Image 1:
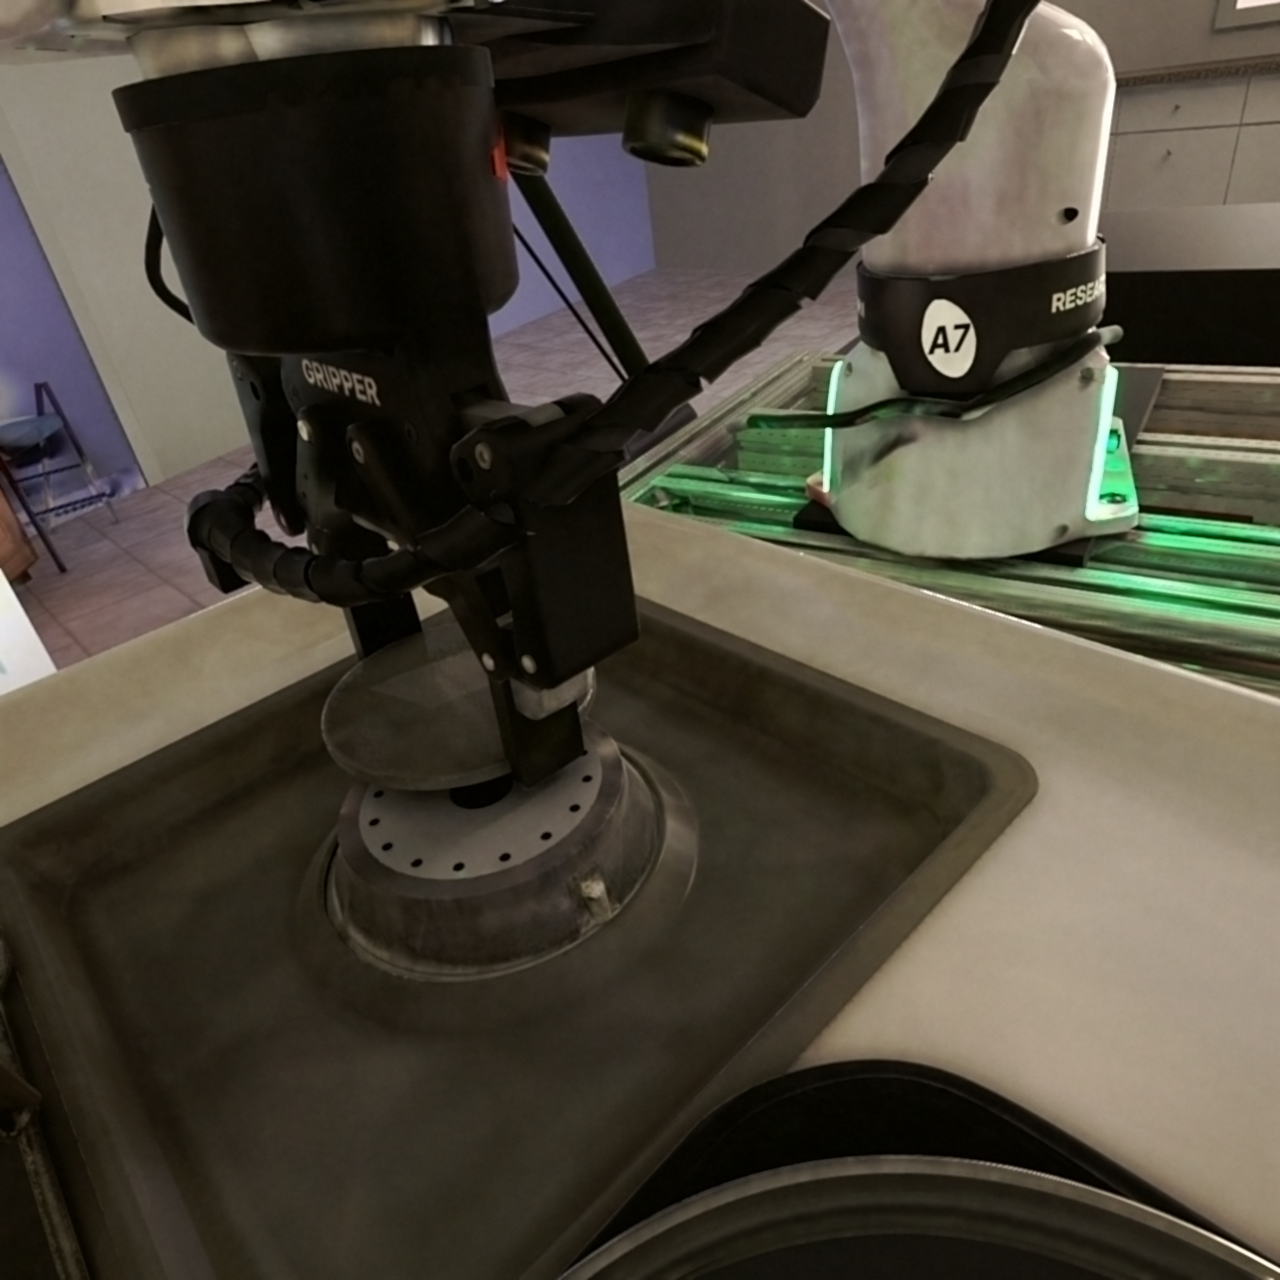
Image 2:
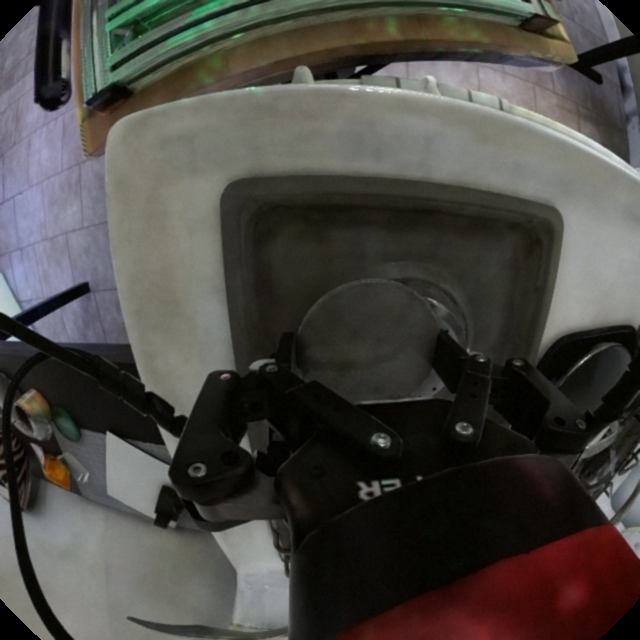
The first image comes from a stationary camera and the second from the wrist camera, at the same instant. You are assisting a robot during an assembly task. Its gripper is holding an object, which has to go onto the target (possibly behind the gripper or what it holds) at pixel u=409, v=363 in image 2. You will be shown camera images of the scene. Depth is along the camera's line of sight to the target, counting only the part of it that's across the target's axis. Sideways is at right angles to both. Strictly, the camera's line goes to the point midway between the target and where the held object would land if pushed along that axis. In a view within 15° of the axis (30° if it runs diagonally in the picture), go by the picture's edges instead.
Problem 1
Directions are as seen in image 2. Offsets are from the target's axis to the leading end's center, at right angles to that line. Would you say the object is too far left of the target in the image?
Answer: Yes
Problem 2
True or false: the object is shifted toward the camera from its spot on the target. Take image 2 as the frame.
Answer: True
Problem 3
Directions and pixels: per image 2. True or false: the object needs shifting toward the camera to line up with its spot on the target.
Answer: False
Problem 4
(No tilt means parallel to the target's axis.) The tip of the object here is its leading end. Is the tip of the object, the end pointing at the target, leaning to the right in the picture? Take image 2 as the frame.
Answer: No
